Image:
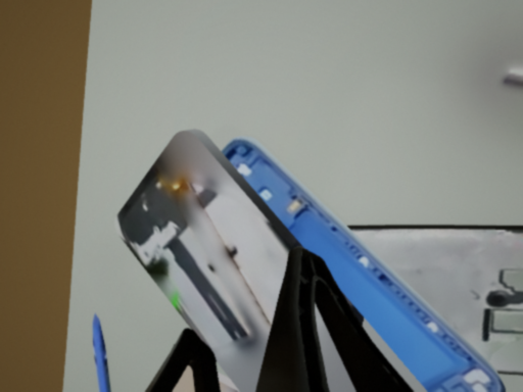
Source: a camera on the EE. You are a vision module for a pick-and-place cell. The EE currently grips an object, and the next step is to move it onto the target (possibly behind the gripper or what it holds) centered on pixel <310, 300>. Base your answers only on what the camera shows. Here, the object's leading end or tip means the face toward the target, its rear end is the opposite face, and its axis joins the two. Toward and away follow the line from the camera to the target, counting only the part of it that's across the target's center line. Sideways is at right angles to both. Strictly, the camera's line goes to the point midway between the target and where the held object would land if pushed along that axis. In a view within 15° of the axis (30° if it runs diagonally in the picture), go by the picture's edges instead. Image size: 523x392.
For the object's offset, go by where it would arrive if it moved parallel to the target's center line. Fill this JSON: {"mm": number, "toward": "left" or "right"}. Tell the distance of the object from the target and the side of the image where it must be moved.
{"mm": 21.8, "toward": "right"}

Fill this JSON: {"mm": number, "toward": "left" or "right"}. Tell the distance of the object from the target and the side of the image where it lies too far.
{"mm": 21.8, "toward": "left"}

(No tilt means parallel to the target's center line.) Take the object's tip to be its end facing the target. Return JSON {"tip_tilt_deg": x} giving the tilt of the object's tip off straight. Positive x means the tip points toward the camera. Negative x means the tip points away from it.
{"tip_tilt_deg": 9}

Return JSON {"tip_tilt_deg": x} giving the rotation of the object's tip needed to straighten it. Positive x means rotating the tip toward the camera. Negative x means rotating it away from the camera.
{"tip_tilt_deg": -9}

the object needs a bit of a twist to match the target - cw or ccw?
ccw

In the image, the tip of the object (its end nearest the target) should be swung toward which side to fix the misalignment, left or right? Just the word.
left

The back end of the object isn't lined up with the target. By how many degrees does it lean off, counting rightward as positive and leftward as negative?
-2°

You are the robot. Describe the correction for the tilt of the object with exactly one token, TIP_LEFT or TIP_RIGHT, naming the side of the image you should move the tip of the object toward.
TIP_LEFT
